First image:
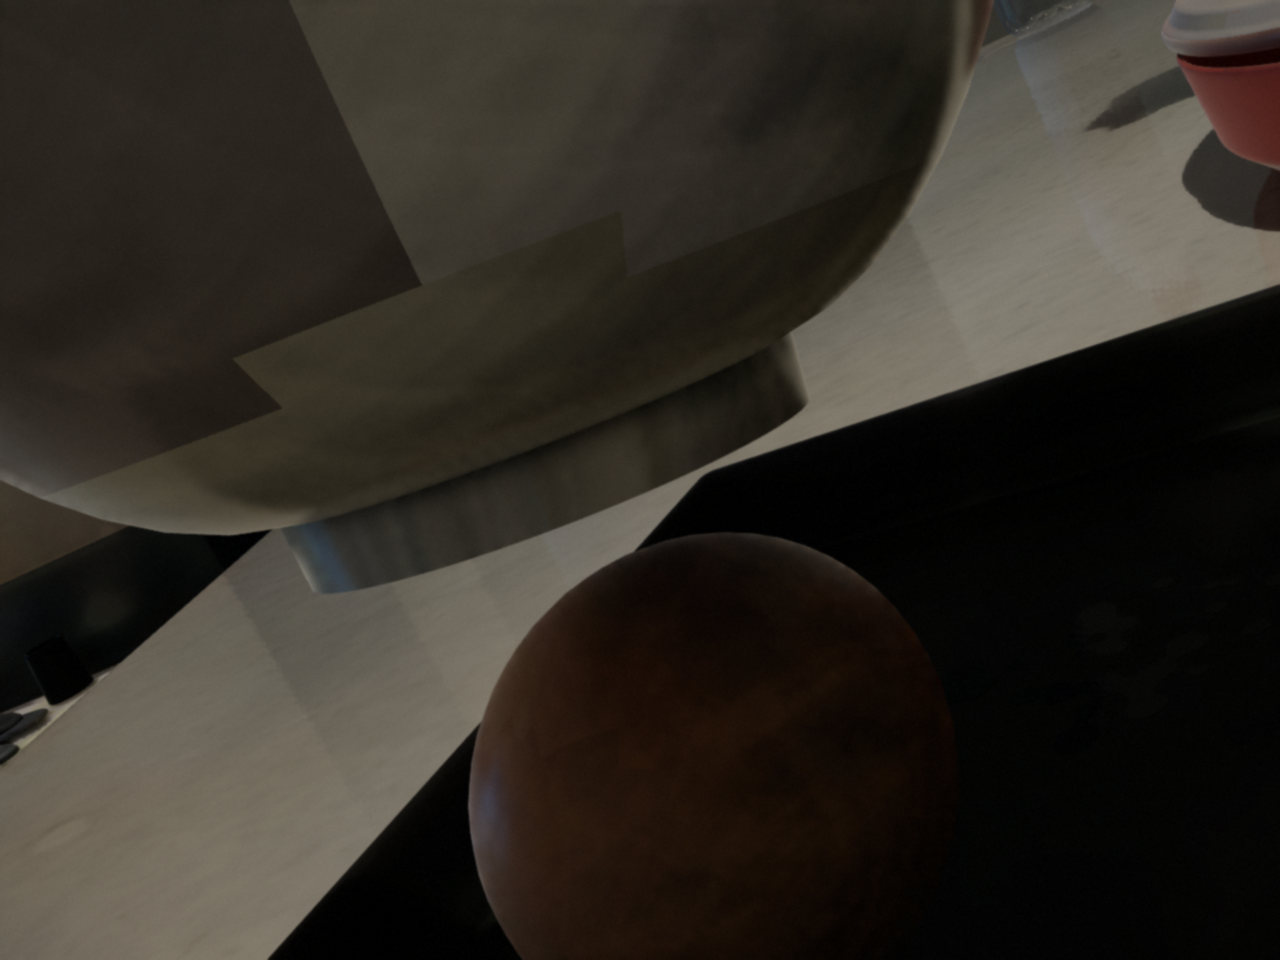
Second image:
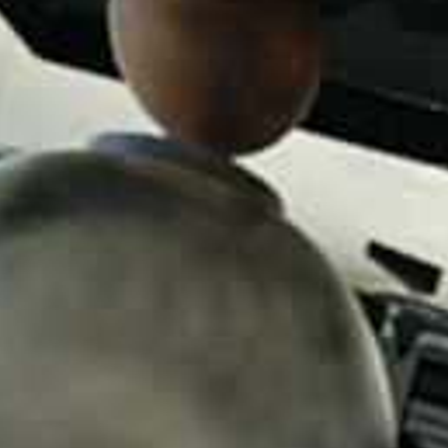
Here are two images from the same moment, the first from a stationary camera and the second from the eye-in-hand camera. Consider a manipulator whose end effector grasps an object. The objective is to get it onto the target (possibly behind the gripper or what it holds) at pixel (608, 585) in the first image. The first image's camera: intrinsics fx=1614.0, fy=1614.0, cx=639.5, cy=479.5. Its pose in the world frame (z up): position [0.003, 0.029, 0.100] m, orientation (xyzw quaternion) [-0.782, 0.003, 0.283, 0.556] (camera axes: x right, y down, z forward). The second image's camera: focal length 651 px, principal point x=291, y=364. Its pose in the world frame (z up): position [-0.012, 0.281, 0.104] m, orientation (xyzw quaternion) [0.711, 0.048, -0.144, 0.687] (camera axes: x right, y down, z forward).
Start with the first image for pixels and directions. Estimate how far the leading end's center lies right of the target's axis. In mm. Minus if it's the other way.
0.3
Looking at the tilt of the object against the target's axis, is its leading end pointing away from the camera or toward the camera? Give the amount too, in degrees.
Toward, 5°
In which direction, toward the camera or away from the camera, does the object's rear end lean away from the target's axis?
Away
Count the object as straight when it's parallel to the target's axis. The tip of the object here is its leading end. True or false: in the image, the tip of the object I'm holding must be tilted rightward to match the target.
True
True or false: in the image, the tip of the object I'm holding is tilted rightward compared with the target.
False
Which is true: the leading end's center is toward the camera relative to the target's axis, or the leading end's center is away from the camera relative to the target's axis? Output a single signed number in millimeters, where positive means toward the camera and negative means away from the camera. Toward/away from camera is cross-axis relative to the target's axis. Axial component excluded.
0.6
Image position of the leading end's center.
x=560, y=487
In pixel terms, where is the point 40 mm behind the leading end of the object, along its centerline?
x=386, y=37
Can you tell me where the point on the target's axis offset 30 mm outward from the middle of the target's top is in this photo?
x=446, y=278
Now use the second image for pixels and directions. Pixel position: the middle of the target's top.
x=195, y=143
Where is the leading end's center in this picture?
x=186, y=188
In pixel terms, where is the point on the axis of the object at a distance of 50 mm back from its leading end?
x=123, y=413
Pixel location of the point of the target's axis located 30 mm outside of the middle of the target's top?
x=157, y=277
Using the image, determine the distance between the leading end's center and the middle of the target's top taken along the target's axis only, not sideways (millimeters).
9.8 mm
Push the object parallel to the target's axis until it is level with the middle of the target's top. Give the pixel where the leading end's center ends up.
x=198, y=145
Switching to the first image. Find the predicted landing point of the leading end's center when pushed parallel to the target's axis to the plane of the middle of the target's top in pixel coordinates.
x=612, y=585
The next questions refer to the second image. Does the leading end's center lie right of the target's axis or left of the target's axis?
Right
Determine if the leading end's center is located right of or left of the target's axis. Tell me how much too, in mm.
Right, 0.6 mm
